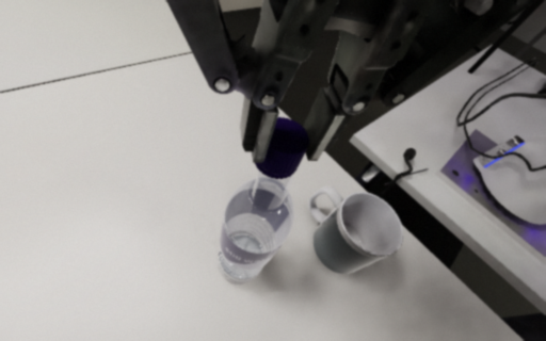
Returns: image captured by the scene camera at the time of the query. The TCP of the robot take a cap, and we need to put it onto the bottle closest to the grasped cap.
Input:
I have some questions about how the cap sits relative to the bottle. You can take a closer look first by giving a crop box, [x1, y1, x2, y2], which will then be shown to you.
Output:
[220, 80, 360, 220]
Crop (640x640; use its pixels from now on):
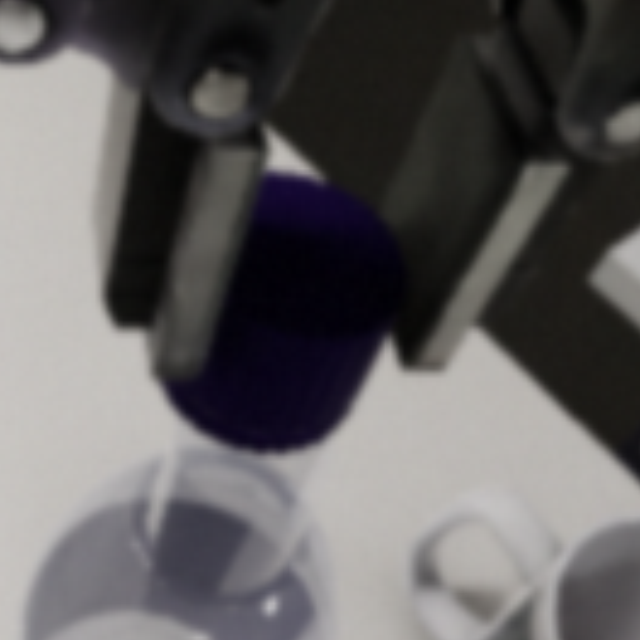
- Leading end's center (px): (254, 370)
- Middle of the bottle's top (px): (223, 520)
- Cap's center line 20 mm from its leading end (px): (290, 275)
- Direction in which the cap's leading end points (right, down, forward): [-0.23, 0.58, 0.79]
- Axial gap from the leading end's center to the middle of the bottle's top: 34.4 mm
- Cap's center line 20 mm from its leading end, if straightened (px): (289, 277)
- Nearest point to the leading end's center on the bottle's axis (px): (273, 401)

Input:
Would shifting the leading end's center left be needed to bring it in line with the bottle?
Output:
No

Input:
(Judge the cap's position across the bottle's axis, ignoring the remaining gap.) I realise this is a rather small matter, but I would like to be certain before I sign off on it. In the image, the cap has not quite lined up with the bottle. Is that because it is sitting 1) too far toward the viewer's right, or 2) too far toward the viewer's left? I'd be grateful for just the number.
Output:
2

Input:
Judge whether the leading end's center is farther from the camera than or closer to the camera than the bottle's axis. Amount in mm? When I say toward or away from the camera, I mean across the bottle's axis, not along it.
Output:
Farther, 4.0 mm

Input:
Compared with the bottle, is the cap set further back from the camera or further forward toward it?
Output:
Further back
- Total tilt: 1 degree
